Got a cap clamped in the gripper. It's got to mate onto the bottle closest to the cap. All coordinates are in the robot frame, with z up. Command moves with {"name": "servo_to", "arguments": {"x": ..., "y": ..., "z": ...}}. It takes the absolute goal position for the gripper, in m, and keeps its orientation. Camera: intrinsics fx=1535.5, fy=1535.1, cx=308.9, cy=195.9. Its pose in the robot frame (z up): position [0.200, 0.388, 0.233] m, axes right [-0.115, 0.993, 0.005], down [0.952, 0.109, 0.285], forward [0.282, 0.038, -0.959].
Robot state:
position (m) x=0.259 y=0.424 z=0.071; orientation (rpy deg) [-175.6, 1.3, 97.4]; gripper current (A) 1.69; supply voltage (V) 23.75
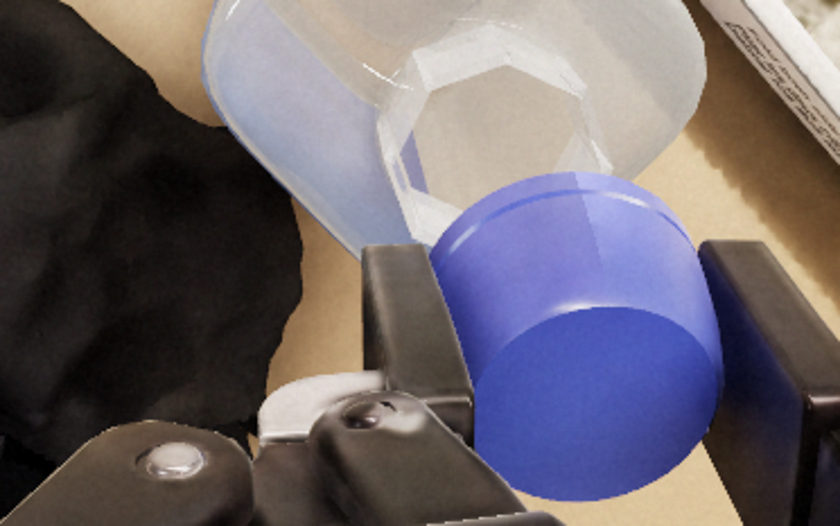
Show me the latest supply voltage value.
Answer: 23.75 V
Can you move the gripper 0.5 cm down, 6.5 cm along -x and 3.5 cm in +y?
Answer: {"name": "servo_to", "arguments": {"x": 0.194, "y": 0.459, "z": 0.066}}
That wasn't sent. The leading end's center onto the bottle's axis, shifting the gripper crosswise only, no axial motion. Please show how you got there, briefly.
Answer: Now at x=0.259 y=0.424 z=0.071
Move by x=-0.012 y=-0.008 z=0.000
x: 0.259 - 0.012 = 0.247
y: 0.424 - 0.008 = 0.416
z: 0.071 + 0.000 = 0.071
Final answer: {"name": "servo_to", "arguments": {"x": 0.247, "y": 0.416, "z": 0.071}}
